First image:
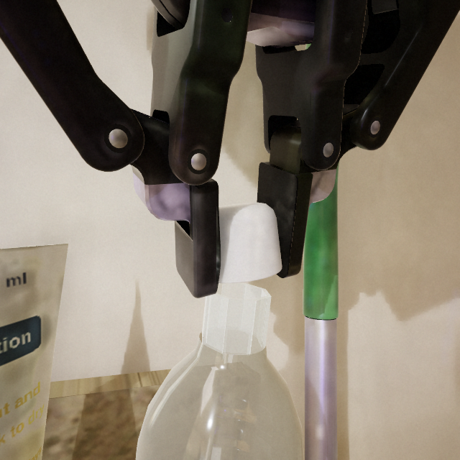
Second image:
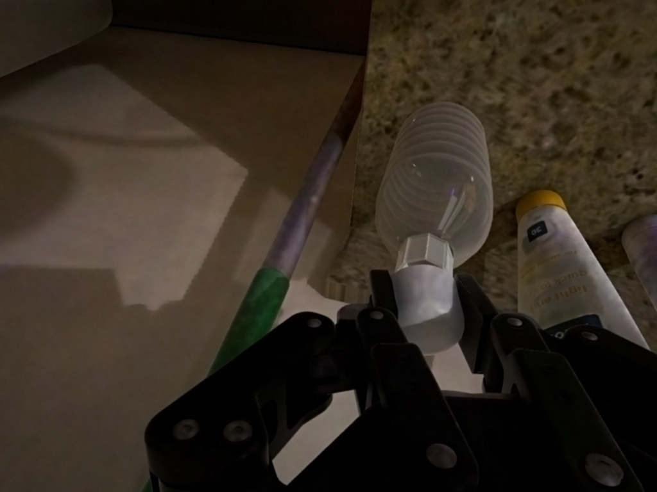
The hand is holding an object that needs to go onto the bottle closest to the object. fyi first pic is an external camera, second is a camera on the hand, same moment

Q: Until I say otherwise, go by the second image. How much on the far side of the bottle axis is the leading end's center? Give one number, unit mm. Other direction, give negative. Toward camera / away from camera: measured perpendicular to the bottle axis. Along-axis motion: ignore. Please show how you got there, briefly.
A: The second image: leading end at [419, 291], bottle at [422, 280]
The first image: leading end at [240, 271], bottle at [238, 290]
Let g be the gap along the axis, d the offset away from the second image's camera, and s the offset to the right in the second image
s ≈ -0.5 mm
In the second image it looks 4.4 mm out along the axis: 0.62 g + 0.79 d = 4.4
In the first image it looks 6.5 mm out along the axis: 0.96 g + 0.22 d - 0.14 s = 6.5
Solving: g = 6.6 mm, d = 0.4 mm
Answer: 0.4

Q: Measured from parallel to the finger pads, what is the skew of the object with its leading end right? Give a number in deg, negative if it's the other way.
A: 0

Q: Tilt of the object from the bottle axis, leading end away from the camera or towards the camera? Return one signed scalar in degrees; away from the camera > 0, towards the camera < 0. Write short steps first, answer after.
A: Leading end at [419, 291]
20 mm back along its center line: [426, 330]
If it were straight, that would be at [414, 326]
The difference has a component of 2.7 px away from the camera
At about 2.02 px/mm, that's 2.7 / 2.02 = 1.3 mm
Its back end leans asin(1.3 / 20) = 4° that way, so its leading end points towards the camera
Answer: -4

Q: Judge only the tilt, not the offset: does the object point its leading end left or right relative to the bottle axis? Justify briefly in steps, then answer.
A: Leading end at [419, 291]
20 mm back along its center line: [426, 330]
If it were straight, that would be at [414, 326]
The difference has a component of 12.1 px right
At about 2.88 px/mm, that's 12.1 / 2.88 = 4.2 mm
Its back end leans asin(4.2 / 20) = 12° that way, so its leading end points left
Answer: left

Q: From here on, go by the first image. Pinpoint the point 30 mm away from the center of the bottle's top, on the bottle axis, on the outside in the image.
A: [247, 204]

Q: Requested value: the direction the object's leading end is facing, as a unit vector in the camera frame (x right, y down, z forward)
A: [0.11, 0.99, 0.12]

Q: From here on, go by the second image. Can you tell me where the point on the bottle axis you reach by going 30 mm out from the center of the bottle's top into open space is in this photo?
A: [415, 332]

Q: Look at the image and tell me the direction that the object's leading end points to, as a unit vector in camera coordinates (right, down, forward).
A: [0.05, -0.62, 0.79]

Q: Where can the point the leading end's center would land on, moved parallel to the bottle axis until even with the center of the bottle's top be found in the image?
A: [421, 281]

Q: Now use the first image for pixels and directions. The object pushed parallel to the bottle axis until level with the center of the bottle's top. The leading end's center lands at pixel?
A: [238, 289]
